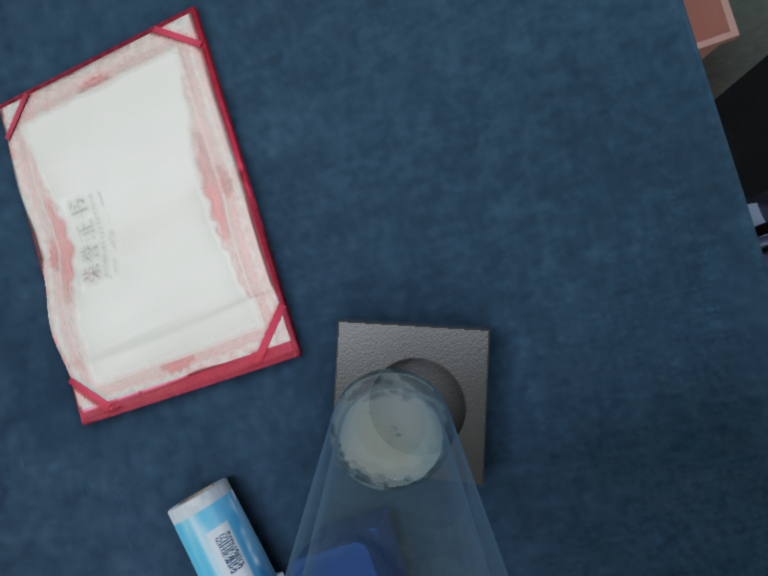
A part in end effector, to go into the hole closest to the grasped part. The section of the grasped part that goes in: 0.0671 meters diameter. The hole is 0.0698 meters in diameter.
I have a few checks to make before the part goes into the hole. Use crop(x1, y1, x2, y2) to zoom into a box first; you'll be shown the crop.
crop(210, 236, 550, 576)
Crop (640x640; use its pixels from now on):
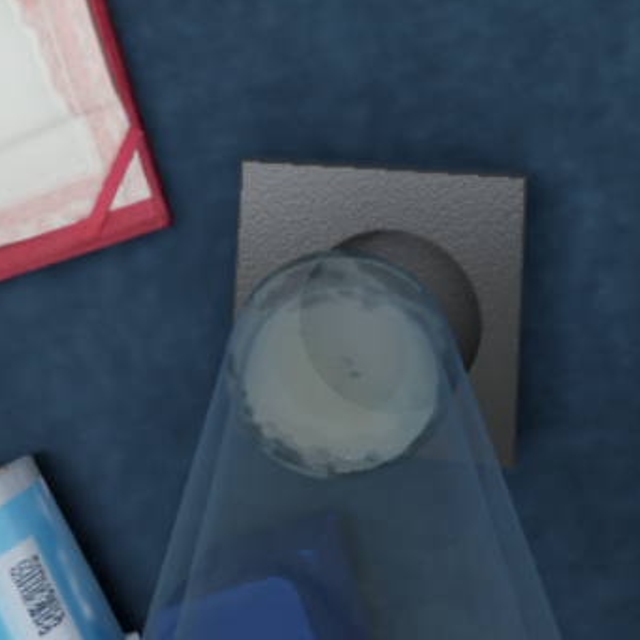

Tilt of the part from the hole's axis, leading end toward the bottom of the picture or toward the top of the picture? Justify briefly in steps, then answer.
Leading end at (340, 355)
50 mm back along its center line: (344, 439)
If it were straight, that would be at (302, 410)
The difference has a component of 28.1 px toward the bottom of the picture
At about 4.13 px/mm, that's 28.1 / 4.13 = 6.8 mm
Its tail end leans asin(6.8 / 50) = 8° that way, so its leading end points toward the top of the picture
Answer: Up

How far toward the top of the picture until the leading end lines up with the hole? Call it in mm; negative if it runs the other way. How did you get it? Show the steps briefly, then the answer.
Leading end at (340, 355), hole at (388, 321)
Gap along the axis ≈ 75.1 mm
Pushed straight in, it lands at (377, 303)
Its miss has a component of 16.8 px toward the top of the picture
Scale that way ≈ 2.63 px/mm
Offset = 16.8 / 2.63 = 6.4 mm
Answer: -6.4
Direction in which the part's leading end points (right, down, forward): [0.00, -0.12, 0.99]
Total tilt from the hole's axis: 14°
